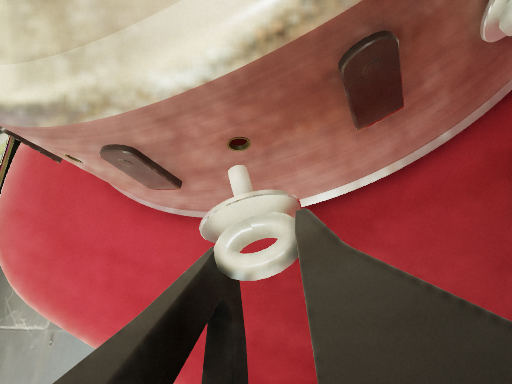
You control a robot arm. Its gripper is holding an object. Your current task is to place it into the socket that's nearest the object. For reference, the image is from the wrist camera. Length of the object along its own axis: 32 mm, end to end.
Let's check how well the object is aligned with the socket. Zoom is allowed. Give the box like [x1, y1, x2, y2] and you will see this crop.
[130, 0, 380, 250]
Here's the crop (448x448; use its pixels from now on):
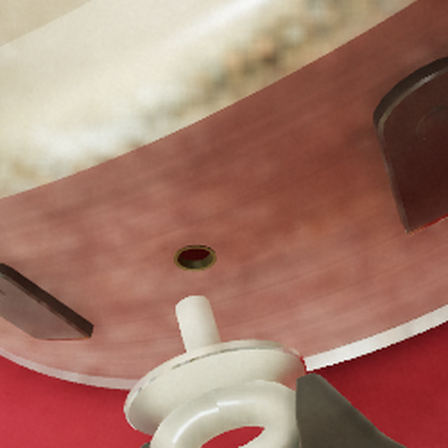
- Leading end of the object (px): [192, 306]
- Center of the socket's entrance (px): [195, 259]
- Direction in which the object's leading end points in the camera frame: [-0.26, -0.84, 0.48]
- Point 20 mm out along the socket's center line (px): [200, 358]
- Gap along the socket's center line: 14.5 mm
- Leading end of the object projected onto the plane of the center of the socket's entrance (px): [188, 232]
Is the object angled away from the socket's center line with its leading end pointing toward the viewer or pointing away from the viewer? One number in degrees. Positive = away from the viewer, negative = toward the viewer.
+3.5
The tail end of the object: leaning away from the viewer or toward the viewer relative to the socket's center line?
Toward
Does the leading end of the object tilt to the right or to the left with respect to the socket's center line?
Left
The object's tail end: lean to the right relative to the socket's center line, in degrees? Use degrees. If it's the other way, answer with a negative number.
+11.0
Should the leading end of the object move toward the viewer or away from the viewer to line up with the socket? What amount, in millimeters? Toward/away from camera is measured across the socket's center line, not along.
8.0 mm away
